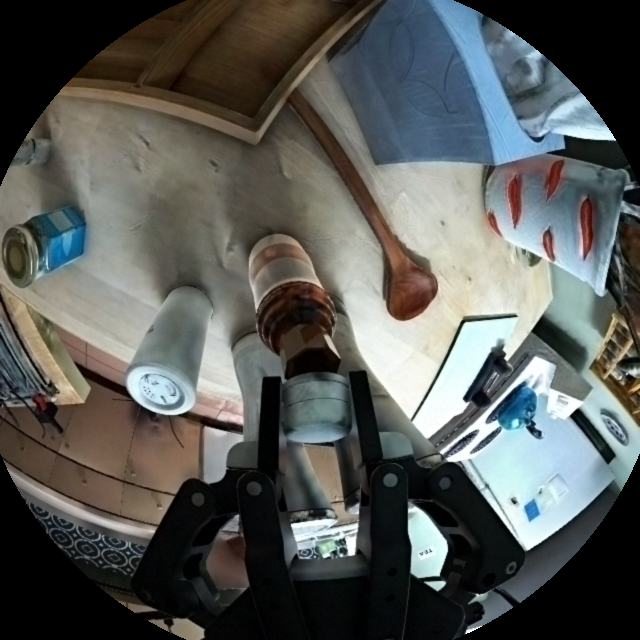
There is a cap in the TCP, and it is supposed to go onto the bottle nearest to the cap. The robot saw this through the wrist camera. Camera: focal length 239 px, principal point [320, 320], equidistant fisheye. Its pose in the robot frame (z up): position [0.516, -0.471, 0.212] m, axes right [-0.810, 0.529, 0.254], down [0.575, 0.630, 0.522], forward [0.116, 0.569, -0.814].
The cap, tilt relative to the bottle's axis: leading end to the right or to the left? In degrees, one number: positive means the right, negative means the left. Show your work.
Leading end at [315, 389]
20 mm back along its center line: [318, 434]
If it were straight, that would be at [328, 427]
The difference has a component of 12.1 px to the left
At about 2.66 px/mm, that's 12.1 / 2.66 = 4.5 mm
Its back end leans asin(4.5 / 20) = 13° that way, so its leading end points to the right
Answer: 13
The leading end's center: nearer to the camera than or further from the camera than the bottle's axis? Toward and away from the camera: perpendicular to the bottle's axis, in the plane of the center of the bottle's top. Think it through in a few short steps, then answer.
Leading end at [315, 389], bottle at [312, 369]
Gap along the axis ≈ 3.9 mm
Pushed straight on, it lands at [313, 382]
Its miss has a component of 13.0 px further from the camera
Scale that way ≈ 1.59 px/mm
Offset = 13.0 / 1.59 = 8.2 mm
Answer: further
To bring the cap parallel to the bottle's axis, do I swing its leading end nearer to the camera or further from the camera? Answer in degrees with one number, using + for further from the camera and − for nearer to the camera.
11
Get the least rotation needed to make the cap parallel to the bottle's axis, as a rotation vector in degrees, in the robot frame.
[5, -16, 0]
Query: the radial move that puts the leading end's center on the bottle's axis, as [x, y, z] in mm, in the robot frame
[-4.6, -7.0, 0.0]
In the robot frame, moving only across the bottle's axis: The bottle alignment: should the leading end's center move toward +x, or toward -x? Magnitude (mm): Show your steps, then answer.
Move to the right ≈ 1.7 mm, along [-0.93, 0.37, 0.00]
Move further from the camera ≈ -8.1 mm, along [0.37, 0.93, 0.00]
x: 1.7 × -0.93 + -8.1 × 0.37 = -4.6 mm
Answer: -x, 4.6 mm
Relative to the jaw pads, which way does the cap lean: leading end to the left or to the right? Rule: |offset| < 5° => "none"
none
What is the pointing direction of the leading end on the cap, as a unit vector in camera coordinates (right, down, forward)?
[-0.06, -0.72, 0.69]
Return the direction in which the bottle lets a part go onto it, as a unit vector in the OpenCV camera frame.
[-0.25, -0.52, 0.81]
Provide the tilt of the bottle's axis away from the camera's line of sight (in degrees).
46°
